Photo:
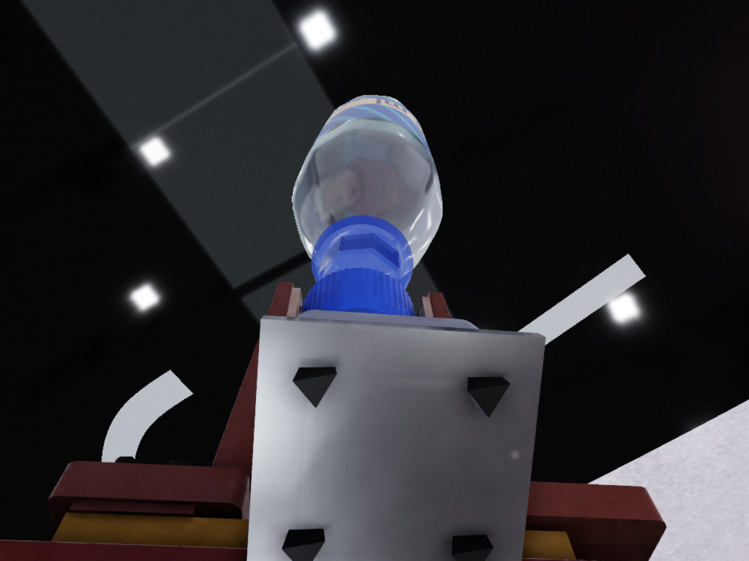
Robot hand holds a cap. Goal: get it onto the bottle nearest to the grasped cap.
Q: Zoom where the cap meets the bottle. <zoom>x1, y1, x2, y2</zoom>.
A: <zoom>270, 210, 480, 420</zoom>
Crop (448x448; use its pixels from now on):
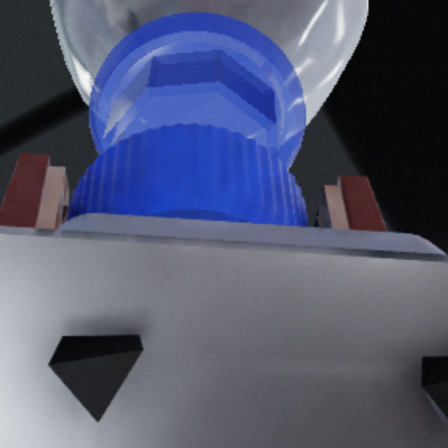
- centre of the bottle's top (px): (193, 164)
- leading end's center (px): (187, 226)
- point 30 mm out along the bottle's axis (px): (182, 278)
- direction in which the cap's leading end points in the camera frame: [-0.03, -0.52, 0.85]
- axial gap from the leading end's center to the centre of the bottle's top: 12.0 mm
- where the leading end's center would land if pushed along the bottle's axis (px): (191, 184)
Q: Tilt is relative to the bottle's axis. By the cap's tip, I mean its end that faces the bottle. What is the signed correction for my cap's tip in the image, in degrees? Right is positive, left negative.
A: 3°
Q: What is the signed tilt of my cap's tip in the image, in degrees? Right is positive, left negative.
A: -3°
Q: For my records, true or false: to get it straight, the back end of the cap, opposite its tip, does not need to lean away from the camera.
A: True
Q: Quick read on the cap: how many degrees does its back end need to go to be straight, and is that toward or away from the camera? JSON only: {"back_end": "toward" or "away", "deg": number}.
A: {"back_end": "toward", "deg": 7}
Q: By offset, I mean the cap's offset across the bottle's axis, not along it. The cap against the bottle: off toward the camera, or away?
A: away
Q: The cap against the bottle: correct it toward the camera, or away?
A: toward the camera
